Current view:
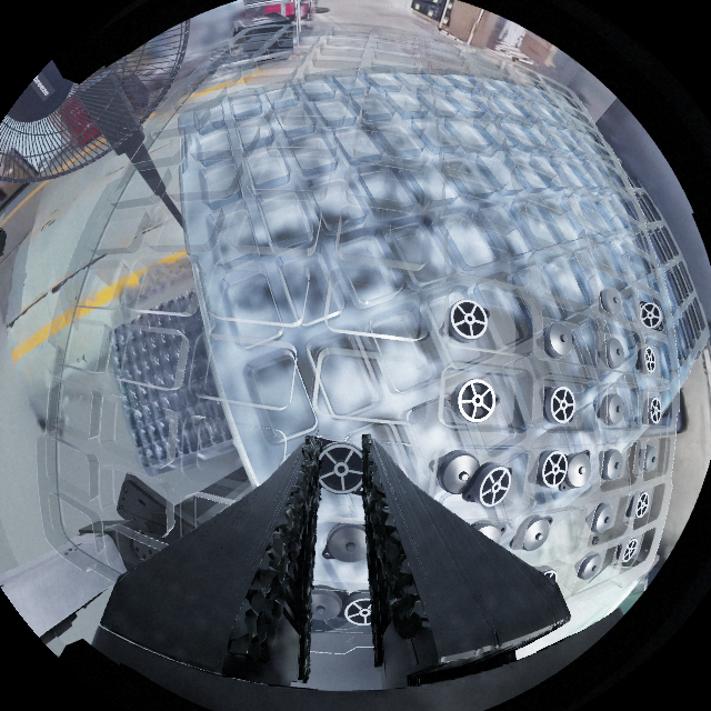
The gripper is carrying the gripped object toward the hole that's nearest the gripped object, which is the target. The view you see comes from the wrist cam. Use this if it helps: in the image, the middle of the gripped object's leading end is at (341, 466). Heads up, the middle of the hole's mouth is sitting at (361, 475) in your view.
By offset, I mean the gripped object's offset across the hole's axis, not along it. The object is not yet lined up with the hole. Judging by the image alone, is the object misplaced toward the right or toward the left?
Toward the left
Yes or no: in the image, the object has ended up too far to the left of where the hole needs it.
Yes
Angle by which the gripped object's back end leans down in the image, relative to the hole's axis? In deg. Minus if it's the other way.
-2
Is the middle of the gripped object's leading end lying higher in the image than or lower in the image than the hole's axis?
Higher
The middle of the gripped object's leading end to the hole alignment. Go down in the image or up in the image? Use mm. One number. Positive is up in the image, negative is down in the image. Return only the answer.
-4
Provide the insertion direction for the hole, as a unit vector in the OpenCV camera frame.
[-0.06, 0.17, 0.98]
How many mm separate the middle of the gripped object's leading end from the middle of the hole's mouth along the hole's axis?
Hard to tell when looking along the axis: roughly 0 to 5 mm. A look from the side would settle it.
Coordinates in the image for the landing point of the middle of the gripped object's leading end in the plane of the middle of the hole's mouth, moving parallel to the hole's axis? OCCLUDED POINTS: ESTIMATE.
(341, 465)
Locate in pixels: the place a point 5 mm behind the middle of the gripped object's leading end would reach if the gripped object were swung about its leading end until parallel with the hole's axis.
(341, 469)
